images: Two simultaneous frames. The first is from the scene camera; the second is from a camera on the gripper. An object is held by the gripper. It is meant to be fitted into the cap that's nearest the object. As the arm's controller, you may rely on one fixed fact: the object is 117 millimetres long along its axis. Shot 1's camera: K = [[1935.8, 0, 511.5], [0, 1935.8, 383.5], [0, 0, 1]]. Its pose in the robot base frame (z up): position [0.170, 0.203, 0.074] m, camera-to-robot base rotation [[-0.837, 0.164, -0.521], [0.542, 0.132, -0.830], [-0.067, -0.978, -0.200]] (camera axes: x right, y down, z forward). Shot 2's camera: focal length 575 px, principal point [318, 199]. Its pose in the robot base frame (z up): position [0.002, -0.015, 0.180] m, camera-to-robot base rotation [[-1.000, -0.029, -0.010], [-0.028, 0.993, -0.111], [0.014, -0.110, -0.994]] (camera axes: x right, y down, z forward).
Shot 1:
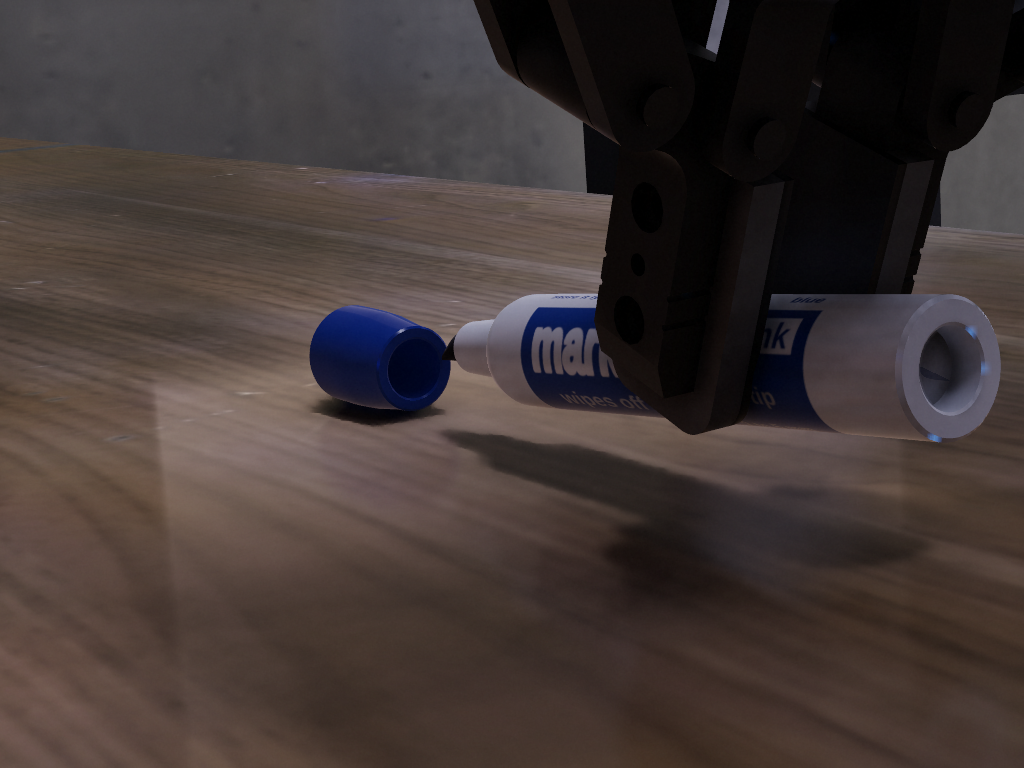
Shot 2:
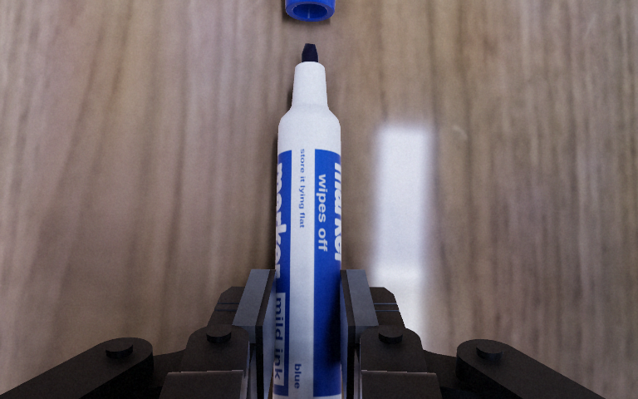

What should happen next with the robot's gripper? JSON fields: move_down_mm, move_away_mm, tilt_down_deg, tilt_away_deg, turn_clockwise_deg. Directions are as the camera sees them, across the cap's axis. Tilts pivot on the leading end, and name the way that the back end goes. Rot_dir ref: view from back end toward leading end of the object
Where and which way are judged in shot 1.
{"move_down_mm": 4.3, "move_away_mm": 1.8, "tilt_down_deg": 5, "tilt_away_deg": 1, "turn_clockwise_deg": 0}
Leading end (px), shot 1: [445, 351]
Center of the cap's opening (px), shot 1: [414, 368]
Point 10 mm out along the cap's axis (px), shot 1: [443, 376]
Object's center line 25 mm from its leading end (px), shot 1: [526, 354]
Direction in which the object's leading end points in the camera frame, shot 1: [-0.55, -0.04, 0.83]
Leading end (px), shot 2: [308, 41]
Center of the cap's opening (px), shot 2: [310, 11]
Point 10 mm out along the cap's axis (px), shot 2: [309, 42]
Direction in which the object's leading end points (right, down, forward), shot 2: [0.00, -0.98, 0.20]
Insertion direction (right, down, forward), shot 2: [0.03, -0.99, 0.11]
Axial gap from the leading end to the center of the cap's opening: 11.4 mm
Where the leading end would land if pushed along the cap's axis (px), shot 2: [309, 5]
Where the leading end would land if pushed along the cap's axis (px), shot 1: [412, 343]
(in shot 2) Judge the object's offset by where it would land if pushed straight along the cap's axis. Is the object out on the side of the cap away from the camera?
No
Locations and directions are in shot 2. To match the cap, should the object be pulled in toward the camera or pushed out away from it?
Pushed out
